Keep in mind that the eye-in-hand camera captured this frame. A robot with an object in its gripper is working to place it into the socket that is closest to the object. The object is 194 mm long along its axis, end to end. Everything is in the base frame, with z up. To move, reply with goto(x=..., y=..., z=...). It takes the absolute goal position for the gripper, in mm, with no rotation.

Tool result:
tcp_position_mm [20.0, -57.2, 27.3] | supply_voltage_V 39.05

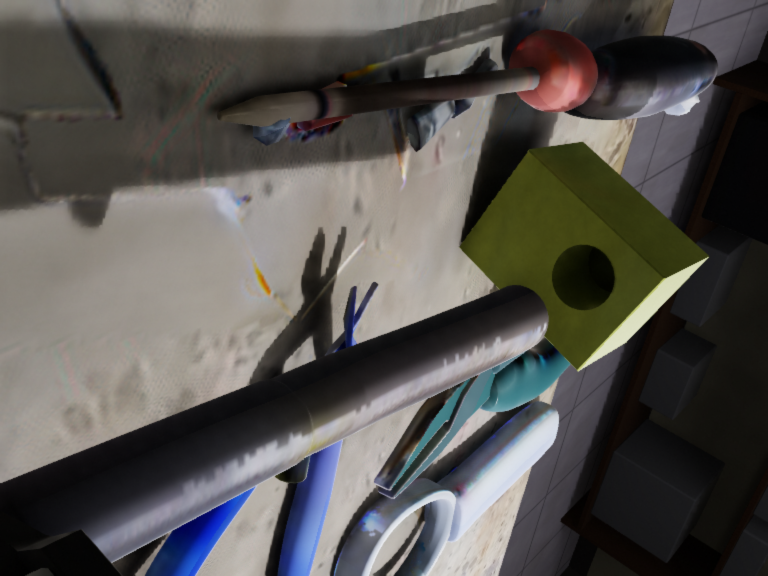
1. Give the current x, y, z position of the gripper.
[20.0, -57.2, 27.3]
